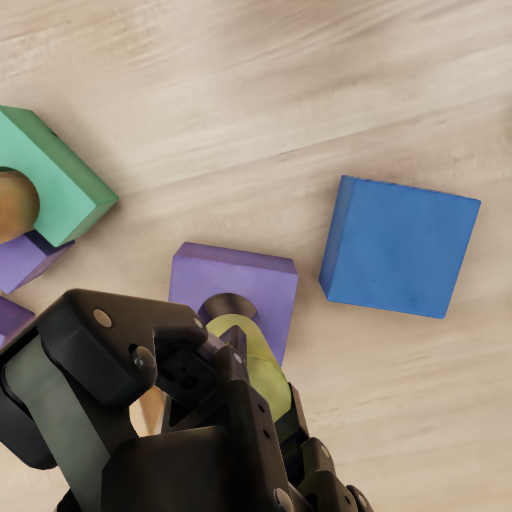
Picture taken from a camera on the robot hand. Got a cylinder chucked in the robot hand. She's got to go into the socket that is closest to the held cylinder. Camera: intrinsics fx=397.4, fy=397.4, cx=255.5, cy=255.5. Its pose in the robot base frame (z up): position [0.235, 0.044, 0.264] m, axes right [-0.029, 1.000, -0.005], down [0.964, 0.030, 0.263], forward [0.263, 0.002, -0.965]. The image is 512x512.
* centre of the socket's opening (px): (228, 322)
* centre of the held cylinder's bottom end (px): (231, 346)
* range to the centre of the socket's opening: 24.9 cm
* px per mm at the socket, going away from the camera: 1.5
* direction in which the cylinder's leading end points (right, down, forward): [-0.13, -0.07, 0.99]
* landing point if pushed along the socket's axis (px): (233, 331)

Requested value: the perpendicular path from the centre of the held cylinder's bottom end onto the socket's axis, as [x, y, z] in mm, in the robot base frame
[-5.7, -3.3, 0.0]

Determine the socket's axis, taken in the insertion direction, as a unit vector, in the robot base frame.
[0.00, 0.00, -1.00]

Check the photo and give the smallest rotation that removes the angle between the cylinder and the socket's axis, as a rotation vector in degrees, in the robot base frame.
[7, 12, 0]

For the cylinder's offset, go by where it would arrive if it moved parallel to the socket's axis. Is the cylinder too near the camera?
No

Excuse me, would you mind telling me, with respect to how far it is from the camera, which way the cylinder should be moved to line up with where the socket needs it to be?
Nearer the camera

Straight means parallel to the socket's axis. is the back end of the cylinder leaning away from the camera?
no

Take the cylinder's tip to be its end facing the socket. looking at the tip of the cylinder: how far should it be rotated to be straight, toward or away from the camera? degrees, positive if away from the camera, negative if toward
-12°

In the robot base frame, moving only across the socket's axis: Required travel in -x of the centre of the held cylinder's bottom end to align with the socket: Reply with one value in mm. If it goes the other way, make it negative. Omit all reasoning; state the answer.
+5.7

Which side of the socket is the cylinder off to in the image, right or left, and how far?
Right, 4.0 mm
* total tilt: 14°
